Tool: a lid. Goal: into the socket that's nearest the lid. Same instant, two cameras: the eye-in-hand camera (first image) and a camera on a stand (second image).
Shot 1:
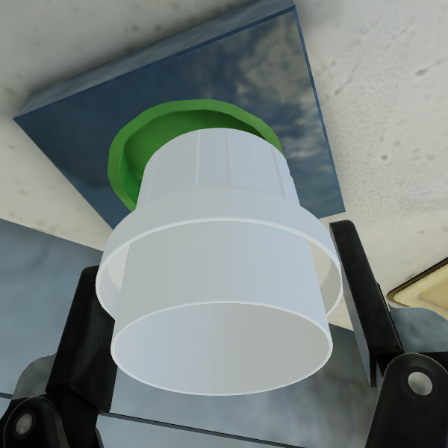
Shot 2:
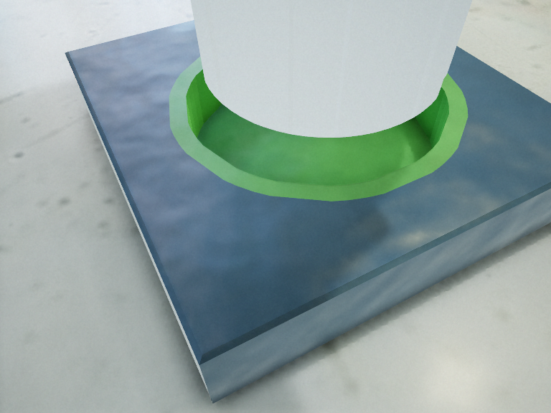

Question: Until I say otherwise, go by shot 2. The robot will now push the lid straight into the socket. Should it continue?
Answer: No. Move the lid 1.2 mm left and 8.2 mm to the near side. Then slide it straight in.
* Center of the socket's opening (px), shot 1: [197, 175]
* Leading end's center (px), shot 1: [216, 186]
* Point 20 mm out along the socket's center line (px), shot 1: [196, 213]
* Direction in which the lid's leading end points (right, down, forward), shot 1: [-0.01, -0.66, 0.75]
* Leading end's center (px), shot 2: [321, 63]
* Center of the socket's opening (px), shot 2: [315, 93]
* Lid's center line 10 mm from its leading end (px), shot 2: [324, 24]
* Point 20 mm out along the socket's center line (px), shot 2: [319, 10]
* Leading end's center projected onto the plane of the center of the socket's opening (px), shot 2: [321, 75]
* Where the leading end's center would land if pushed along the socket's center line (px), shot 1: [216, 180]
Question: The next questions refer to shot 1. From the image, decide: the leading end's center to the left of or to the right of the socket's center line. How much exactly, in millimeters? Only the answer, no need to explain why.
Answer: Right, 7.7 mm
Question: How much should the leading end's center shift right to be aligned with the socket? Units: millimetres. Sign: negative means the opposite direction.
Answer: -7.7
